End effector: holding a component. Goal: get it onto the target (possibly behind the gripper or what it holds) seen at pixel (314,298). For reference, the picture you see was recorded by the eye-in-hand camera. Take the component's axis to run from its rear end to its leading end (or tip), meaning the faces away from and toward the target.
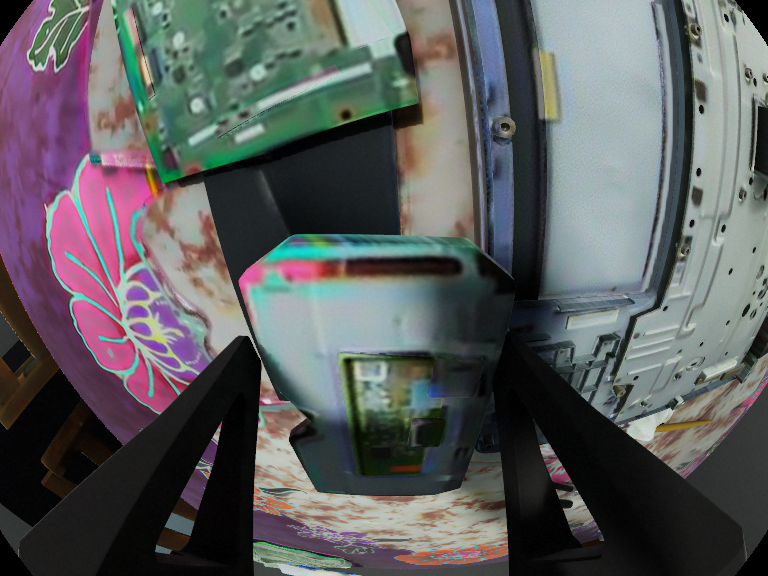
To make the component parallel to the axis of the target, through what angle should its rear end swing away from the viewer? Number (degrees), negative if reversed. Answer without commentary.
4

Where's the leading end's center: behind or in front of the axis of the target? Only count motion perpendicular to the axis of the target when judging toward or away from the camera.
Behind

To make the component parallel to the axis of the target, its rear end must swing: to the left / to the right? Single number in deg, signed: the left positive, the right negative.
1

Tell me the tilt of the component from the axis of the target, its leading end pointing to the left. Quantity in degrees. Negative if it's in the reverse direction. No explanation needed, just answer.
1

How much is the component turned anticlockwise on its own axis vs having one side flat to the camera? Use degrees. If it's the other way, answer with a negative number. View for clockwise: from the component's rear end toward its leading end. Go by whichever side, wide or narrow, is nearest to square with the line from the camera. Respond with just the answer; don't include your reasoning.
3

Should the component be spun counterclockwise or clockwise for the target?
Counterclockwise

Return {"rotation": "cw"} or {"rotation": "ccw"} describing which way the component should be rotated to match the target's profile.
{"rotation": "ccw"}
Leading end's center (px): (380, 407)
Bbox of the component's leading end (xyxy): [239, 234, 515, 484]
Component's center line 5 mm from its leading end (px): (379, 419)
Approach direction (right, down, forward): [0.06, -0.51, 0.86]
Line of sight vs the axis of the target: 36 deg
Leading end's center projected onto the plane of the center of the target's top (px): (385, 345)
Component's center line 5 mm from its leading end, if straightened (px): (379, 420)
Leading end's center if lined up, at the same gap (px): (289, 356)
